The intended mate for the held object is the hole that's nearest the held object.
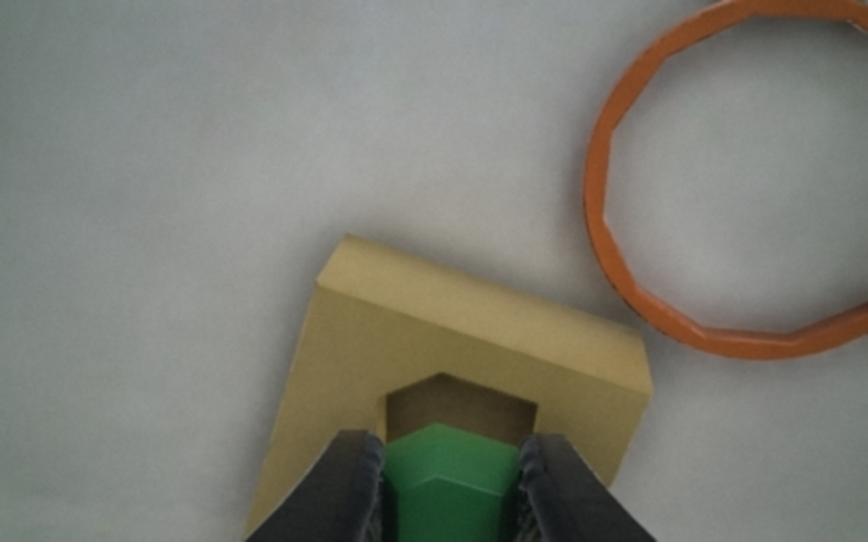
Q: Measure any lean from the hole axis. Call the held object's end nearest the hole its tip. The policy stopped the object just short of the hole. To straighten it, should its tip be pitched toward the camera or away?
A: Its tip should be pitched toward the camera.
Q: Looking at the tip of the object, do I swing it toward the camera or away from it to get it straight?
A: Toward
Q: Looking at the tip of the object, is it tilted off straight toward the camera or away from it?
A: Away
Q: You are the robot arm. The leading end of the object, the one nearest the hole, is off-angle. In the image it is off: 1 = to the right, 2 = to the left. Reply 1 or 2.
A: 2
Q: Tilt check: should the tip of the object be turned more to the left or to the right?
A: right
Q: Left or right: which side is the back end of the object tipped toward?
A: Right
